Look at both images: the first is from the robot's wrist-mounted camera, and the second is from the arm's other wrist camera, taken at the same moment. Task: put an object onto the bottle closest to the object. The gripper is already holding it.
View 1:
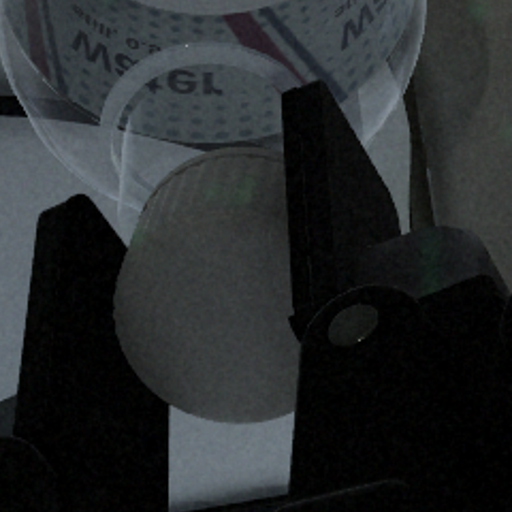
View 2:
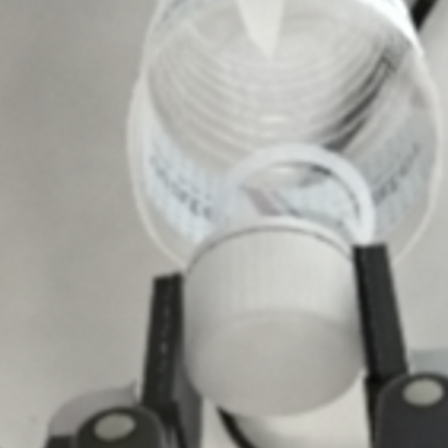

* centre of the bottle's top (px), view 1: [208, 221]
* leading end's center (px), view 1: [248, 253]
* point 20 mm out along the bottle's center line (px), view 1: [208, 335]
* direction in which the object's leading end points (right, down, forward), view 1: [0.09, -0.41, 0.91]
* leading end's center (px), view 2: [271, 277]
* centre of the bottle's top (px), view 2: [297, 269]
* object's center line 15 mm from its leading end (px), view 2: [274, 351]
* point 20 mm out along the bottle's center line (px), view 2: [303, 335]
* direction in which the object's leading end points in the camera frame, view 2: [-0.11, -0.76, 0.64]
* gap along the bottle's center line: 5.9 mm
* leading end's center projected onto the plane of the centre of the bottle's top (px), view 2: [270, 259]
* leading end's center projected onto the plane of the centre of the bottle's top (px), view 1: [247, 221]

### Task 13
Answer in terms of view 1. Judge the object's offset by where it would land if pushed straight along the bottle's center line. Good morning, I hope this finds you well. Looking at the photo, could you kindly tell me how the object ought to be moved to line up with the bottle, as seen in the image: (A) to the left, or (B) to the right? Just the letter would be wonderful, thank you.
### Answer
A

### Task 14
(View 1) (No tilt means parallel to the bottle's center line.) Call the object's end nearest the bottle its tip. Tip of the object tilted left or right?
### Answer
Right

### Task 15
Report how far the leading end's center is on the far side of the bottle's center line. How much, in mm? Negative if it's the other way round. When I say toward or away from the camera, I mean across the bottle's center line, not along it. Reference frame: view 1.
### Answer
+0.2

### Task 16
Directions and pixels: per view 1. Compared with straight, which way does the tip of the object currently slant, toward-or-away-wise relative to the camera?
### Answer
Away from the camera
